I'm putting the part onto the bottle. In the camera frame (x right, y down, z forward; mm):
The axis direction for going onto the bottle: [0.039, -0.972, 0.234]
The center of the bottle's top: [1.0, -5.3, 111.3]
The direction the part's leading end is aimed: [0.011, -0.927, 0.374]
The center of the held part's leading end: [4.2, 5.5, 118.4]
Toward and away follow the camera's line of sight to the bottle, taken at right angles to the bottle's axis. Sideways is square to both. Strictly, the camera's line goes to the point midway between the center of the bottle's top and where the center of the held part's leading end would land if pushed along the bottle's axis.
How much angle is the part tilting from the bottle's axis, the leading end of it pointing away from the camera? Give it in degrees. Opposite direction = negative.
8
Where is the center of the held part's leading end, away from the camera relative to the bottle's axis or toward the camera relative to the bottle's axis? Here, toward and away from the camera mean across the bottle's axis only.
away
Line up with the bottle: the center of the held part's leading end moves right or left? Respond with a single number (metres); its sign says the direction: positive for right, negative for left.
-0.003
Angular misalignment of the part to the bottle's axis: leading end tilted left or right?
left
